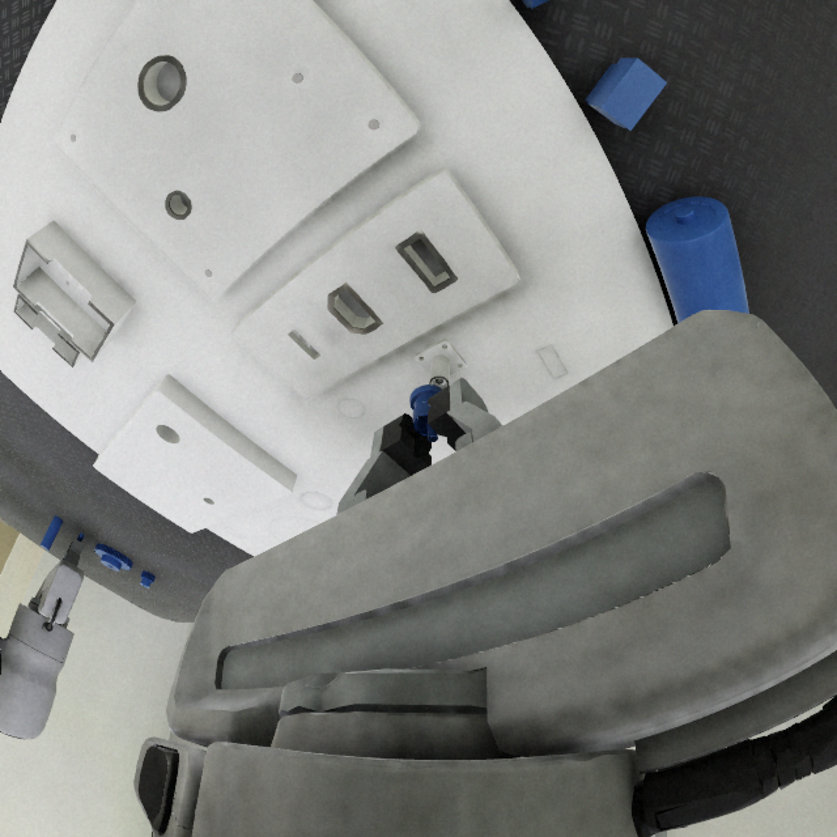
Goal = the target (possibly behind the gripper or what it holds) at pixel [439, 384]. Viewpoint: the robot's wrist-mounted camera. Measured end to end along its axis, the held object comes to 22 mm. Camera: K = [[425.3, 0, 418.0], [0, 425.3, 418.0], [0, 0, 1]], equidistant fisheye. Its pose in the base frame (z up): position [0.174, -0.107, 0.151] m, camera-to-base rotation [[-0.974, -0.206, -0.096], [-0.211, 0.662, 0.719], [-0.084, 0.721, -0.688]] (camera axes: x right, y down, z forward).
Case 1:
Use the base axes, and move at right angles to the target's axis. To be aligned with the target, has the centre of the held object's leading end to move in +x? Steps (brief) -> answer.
Move right ≈ 4.2 mm, along [-0.98, -0.17, 0.00]
Move away from the camera ≈ 2.1 mm, along [-0.17, 0.98, 0.00]
x: 4.2 × -0.98 + 2.1 × -0.17 = -4.5 mm
Answer: no

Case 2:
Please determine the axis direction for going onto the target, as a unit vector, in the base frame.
[0.00, 0.00, -1.00]

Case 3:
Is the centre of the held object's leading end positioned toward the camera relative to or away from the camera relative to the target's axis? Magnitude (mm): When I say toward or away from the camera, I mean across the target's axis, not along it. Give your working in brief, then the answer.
Leading end at [427, 397], target at [439, 384]
Gap along the axis ≈ 10.7 mm
Pushed straight on, it lands at [429, 379]
Its miss has a component of 3.8 px toward the camera
Scale that way ≈ 1.8 px/mm
Offset = 3.8 / 1.8 = 2.1 mm
Answer: toward, 2.1 mm

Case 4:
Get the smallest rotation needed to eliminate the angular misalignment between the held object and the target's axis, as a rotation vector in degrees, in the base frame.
[-2, 9, 0]

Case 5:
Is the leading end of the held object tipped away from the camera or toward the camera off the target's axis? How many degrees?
away, 1°

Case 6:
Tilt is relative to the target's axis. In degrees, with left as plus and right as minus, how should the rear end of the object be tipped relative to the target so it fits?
+9°

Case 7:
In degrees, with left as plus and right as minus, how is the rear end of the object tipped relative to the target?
-9°

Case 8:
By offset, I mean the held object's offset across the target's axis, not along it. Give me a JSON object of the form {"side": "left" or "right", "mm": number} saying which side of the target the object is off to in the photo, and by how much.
{"side": "left", "mm": 4.2}

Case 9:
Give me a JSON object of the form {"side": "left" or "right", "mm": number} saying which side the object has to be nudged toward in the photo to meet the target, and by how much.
{"side": "right", "mm": 4.2}
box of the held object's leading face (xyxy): [409, 383, 445, 410]
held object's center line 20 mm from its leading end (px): [432, 434]
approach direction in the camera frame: [0.08, -0.72, 0.69]
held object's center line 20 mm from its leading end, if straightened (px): [423, 435]
